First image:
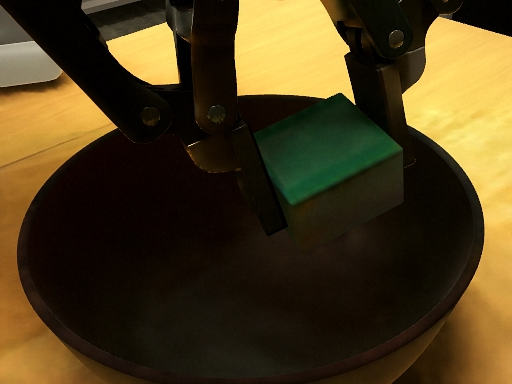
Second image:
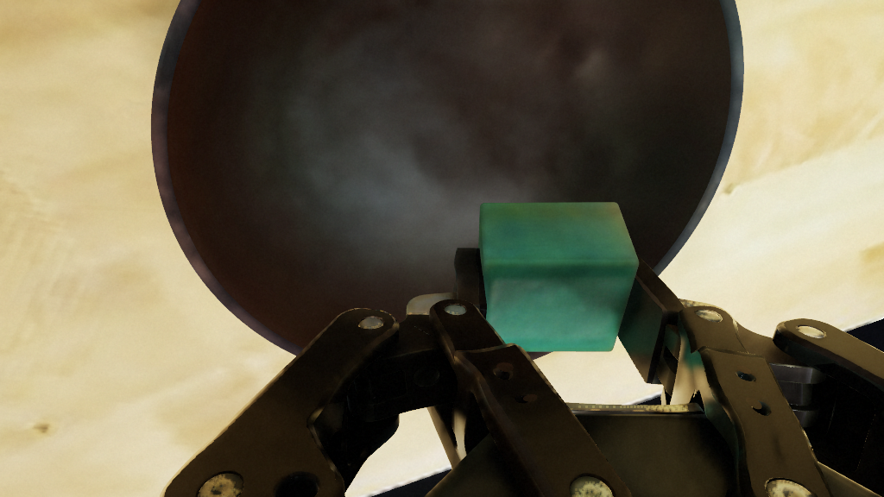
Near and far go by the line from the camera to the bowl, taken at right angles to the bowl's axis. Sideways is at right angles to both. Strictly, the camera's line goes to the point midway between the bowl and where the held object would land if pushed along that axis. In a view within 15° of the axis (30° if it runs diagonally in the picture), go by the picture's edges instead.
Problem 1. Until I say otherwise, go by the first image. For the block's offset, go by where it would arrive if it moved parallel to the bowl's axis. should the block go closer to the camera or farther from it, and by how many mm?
farther from the camera, 11.1 mm
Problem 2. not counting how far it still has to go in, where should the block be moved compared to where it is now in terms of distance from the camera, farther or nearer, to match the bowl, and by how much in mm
farther, 11.1 mm
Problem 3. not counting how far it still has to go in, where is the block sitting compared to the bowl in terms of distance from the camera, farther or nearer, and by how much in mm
nearer, 11.1 mm
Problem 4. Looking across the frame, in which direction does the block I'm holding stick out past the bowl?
To the right.
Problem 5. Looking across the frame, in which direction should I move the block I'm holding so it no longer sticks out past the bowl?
To the left.
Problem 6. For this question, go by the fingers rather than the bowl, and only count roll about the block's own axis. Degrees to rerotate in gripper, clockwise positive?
+2°
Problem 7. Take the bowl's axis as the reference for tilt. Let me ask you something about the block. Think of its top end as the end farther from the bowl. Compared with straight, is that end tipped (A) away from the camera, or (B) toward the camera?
B
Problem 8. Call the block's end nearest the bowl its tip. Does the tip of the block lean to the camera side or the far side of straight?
It leans to the far side, by 11°.
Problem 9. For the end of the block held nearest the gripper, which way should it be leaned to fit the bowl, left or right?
right
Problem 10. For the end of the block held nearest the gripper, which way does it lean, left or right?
left
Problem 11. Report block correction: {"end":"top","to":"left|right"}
{"end":"top","to":"right"}
